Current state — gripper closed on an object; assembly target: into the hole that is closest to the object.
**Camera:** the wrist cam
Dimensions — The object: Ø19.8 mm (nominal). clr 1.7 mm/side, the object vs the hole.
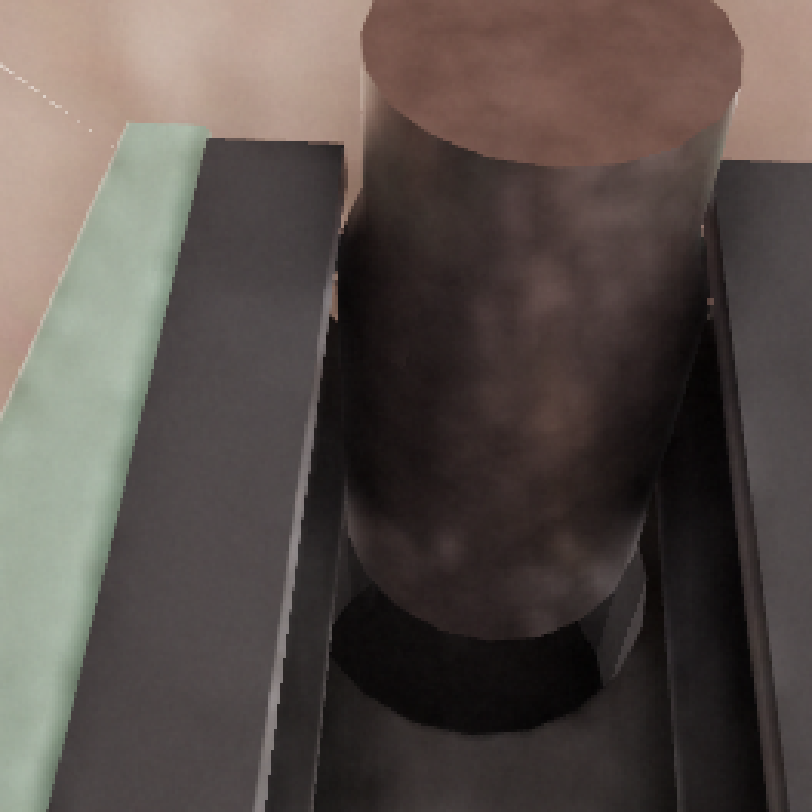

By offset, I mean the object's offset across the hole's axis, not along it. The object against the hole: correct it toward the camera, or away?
toward the camera
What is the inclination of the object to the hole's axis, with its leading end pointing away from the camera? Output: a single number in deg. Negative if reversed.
-1
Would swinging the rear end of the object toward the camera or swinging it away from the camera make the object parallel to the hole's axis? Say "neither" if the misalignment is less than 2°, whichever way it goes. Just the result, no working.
neither
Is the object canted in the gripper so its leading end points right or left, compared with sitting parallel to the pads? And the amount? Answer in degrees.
1° left
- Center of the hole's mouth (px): (473, 565)
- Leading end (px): (490, 504)
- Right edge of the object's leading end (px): (638, 525)
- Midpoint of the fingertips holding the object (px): (512, 298)
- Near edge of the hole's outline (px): (452, 733)
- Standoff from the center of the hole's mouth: 3 mm
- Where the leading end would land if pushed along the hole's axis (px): (487, 526)
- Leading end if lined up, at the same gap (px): (476, 544)
